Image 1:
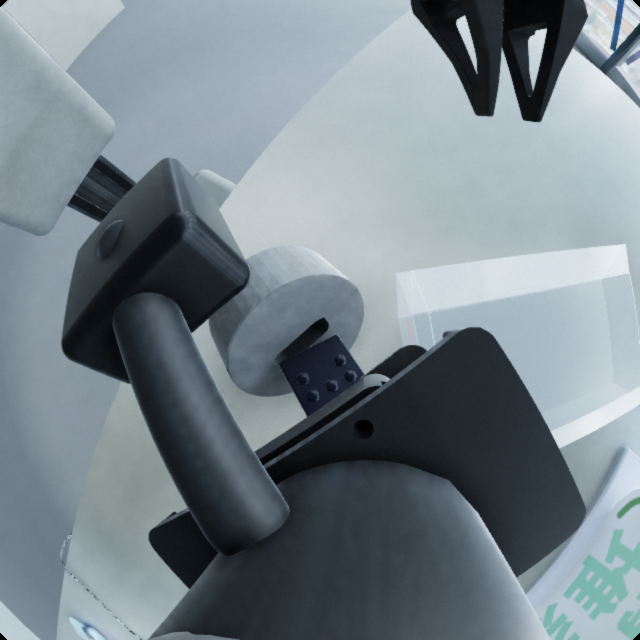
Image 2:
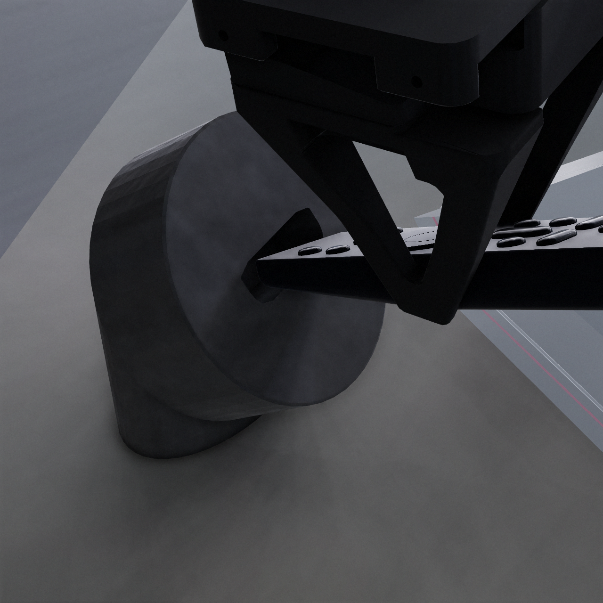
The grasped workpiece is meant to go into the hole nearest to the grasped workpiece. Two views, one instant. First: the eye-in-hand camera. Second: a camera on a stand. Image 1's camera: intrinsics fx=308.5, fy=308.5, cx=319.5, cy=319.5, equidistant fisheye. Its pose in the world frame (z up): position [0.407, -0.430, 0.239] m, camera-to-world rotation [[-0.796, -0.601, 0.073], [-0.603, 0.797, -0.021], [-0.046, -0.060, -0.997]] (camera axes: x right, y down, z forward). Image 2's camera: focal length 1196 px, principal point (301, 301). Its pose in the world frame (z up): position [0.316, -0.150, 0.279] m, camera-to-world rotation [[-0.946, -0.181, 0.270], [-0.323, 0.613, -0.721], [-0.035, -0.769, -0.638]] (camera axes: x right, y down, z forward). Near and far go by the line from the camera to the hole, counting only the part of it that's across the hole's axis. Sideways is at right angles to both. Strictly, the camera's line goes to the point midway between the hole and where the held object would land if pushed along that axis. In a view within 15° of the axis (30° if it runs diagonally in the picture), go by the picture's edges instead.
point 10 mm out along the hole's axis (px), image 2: (307, 248)
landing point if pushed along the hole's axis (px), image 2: (290, 263)
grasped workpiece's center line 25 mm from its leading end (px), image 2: (363, 259)

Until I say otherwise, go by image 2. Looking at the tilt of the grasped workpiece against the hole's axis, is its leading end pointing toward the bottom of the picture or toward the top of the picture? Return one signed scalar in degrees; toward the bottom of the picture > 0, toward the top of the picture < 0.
-11

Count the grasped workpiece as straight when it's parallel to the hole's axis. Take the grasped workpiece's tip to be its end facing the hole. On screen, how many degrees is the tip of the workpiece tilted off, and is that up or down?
11°, up
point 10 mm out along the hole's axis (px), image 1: (310, 354)

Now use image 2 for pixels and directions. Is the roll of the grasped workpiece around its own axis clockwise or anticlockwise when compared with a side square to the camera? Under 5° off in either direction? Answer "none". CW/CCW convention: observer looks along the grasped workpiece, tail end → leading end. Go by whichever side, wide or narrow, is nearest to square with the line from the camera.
anticlockwise

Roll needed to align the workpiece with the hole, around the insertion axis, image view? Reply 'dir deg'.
ccw 21

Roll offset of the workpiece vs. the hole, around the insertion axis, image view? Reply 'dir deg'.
cw 21

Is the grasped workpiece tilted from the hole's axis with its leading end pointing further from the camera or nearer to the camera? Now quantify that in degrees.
3° further

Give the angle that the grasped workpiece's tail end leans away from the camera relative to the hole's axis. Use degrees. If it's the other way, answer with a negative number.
-3
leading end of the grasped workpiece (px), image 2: (301, 260)
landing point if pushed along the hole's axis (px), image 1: (304, 345)

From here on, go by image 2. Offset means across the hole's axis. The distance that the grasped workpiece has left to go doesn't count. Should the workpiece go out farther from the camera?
No
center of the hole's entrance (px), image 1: (301, 343)
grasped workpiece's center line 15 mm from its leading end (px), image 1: (321, 371)
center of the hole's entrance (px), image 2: (284, 255)
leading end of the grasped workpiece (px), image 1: (308, 351)
